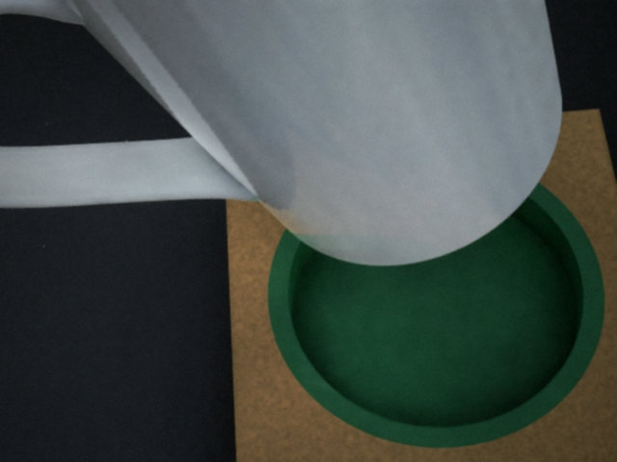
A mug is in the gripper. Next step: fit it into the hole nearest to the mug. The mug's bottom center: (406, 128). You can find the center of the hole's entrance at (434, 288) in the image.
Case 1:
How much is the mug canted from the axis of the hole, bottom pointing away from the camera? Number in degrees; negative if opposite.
2

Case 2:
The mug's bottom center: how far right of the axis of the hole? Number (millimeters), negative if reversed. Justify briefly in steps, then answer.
Bottom at (406, 128), hole at (434, 288)
Gap along the axis ≈ 44.5 mm
Pushed straight in, it lands at (404, 228)
Its miss has a component of 31.5 px left
Scale that way ≈ 4.04 px/mm
Offset = 31.5 / 4.04 = 7.8 mm
Answer: -7.8

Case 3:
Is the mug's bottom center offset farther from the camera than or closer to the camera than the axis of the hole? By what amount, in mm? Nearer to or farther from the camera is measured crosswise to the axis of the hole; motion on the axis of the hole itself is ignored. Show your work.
Bottom at (406, 128), hole at (434, 288)
Gap along the axis ≈ 44.5 mm
Pushed straight in, it lands at (404, 228)
Its miss has a component of 59.1 px farther from the camera
Scale that way ≈ 3.52 px/mm
Offset = 59.1 / 3.52 = 16.8 mm
Answer: Farther, 16.8 mm

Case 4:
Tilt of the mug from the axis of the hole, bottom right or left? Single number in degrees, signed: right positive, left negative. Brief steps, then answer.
Bottom at (406, 128)
30 mm back along its center line: (364, 49)
If it were straight, that would be at (406, 42)
The difference has a component of 42.8 px left
At about 5.0 px/mm, that's 42.8 / 5.0 = 8.6 mm
Its back end leans asin(8.6 / 30) = 17° that way, so its bottom points right
Answer: 17
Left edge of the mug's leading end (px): (261, 148)
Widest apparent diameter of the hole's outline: 295 px
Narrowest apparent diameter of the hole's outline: 259 px
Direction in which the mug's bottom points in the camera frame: [0.35, 0.46, 0.82]
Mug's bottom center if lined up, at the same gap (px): (439, 193)
